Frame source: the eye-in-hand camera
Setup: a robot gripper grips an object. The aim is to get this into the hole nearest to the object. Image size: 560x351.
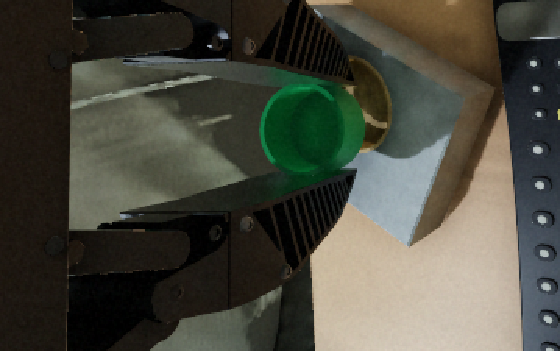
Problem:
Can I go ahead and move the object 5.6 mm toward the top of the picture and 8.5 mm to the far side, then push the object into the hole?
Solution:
No. That move goes the wrong way. Tilt the object's tail end 8° toward the bottom of the picture and 17° to the far side, pivoting on its leading end. Shift the object 5.6 mm toward the top of the picture and 8.5 mm to the near side. Then push it straight in.
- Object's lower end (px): [327, 128]
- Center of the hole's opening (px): [352, 104]
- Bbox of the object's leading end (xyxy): [288, 85, 367, 171]
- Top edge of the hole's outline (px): [339, 60]
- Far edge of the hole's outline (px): [320, 113]
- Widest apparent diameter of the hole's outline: 92 px
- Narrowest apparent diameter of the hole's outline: 68 px
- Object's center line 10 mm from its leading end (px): [310, 128]
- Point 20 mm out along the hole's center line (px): [306, 116]
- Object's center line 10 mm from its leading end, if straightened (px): [304, 134]
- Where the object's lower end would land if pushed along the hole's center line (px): [339, 124]
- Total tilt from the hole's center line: 19°
